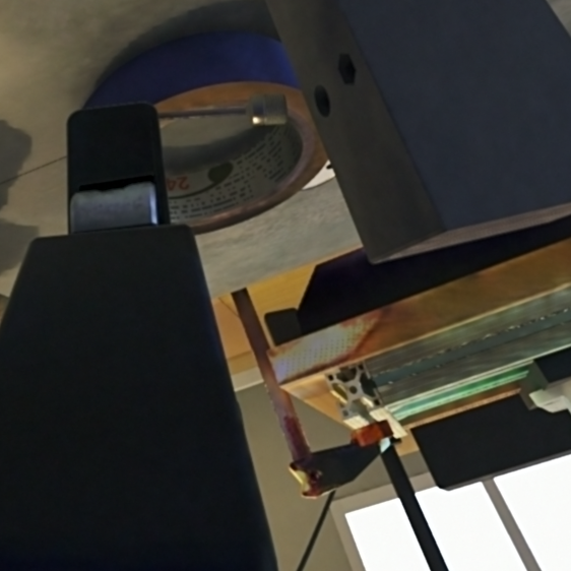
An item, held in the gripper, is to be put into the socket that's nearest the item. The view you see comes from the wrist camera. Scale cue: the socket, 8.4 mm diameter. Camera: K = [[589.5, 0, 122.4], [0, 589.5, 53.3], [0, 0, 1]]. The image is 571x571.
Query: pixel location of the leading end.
(284, 108)
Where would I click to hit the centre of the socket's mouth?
(322, 100)
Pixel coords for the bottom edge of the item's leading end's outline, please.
(286, 123)
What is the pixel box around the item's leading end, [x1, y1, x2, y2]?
[281, 92, 287, 123]
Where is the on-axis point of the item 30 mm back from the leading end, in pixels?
(160, 116)
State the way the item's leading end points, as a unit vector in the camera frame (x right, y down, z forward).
[0.99, -0.08, -0.09]
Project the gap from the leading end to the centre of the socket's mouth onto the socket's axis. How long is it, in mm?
12.1 mm
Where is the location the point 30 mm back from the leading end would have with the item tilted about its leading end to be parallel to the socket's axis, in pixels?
(164, 131)
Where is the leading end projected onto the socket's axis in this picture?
(277, 109)
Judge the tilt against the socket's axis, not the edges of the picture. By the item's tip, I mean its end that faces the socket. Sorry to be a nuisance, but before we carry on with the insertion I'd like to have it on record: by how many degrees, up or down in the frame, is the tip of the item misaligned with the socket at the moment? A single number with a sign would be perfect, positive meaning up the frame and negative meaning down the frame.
-7°
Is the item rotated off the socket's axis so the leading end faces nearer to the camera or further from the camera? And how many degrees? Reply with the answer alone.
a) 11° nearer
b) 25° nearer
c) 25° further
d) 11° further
a
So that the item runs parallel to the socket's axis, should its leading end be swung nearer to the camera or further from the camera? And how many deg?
further, 11°
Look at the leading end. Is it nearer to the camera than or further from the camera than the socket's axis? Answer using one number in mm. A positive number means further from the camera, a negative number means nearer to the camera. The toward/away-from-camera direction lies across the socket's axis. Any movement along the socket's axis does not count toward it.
-5.3
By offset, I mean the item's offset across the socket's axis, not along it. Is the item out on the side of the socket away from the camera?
No
